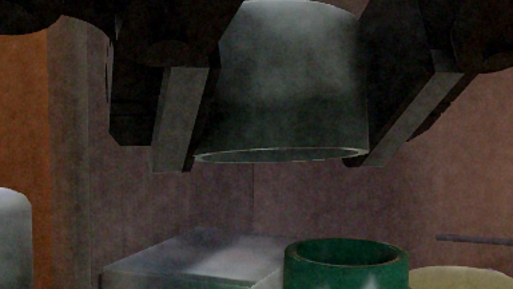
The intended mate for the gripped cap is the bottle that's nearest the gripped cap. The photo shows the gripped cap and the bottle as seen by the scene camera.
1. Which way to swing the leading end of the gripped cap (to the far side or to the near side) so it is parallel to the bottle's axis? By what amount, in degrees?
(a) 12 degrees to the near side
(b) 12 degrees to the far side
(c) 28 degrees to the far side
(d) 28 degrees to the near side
b

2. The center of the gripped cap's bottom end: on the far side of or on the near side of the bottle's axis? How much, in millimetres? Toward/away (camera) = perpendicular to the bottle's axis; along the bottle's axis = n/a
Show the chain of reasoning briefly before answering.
Leading end at [280, 155], bottle at [346, 251]
Gap along the axis ≈ 16.5 mm
Pushed straight on, it lands at [277, 248]
Its miss has a component of 1.7 px to the far side
Scale that way ≈ 1.41 px/mm
Offset = 1.7 / 1.41 = 1.2 mm
Answer: 1.2 mm to the far side

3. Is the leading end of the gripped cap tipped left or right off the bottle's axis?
right
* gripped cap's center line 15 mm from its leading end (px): [276, 70]
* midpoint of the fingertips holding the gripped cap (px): [269, 107]
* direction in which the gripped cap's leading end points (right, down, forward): [0.04, 1.00, -0.04]
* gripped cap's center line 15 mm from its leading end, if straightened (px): [282, 68]
